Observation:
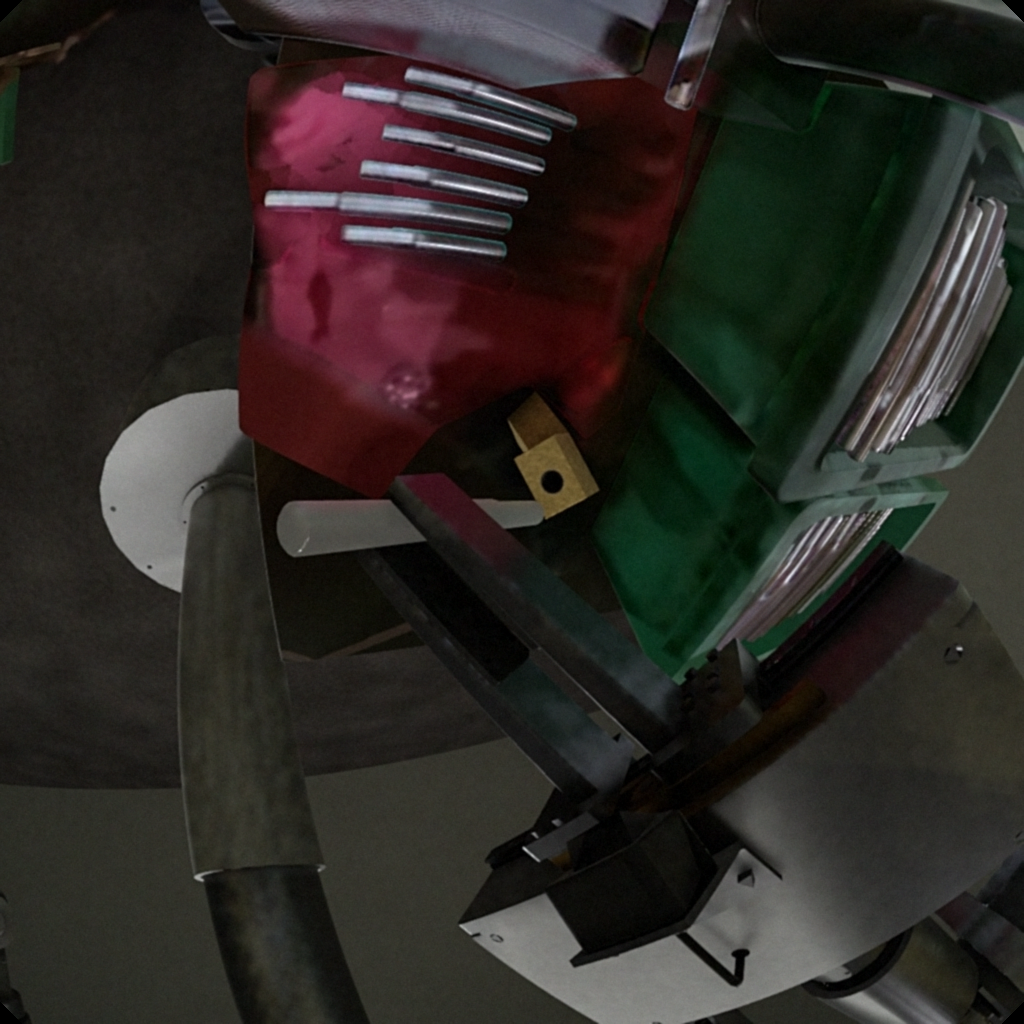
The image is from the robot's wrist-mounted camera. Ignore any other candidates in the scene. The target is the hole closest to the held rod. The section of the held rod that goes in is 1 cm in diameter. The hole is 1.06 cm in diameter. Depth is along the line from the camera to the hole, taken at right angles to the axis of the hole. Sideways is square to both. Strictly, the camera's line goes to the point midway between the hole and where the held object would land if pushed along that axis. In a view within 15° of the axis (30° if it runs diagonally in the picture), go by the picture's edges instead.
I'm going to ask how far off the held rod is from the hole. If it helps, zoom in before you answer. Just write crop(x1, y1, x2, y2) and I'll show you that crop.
crop(480, 450, 590, 560)
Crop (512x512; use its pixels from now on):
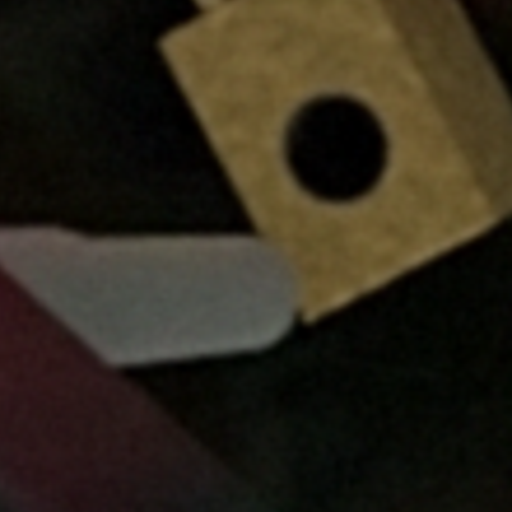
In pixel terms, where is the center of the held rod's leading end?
(252, 292)
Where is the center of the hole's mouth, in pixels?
(335, 148)
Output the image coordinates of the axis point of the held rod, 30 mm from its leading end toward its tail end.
(97, 303)
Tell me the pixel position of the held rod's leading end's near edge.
(300, 273)
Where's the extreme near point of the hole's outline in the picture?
(380, 128)
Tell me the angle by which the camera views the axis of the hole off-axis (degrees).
21.8°
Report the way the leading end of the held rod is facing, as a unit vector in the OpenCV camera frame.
[0.44, -0.03, 0.90]
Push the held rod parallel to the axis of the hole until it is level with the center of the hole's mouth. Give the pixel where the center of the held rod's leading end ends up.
(350, 244)
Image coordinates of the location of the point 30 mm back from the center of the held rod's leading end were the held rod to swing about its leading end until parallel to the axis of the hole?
(106, 365)
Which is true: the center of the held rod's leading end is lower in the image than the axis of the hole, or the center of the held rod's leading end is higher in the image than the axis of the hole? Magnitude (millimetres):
lower, 9.4 mm
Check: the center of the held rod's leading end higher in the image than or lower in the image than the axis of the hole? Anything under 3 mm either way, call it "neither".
lower
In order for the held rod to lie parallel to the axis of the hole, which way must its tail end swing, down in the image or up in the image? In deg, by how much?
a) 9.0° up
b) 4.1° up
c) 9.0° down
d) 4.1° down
c
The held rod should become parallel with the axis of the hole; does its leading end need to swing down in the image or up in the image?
up
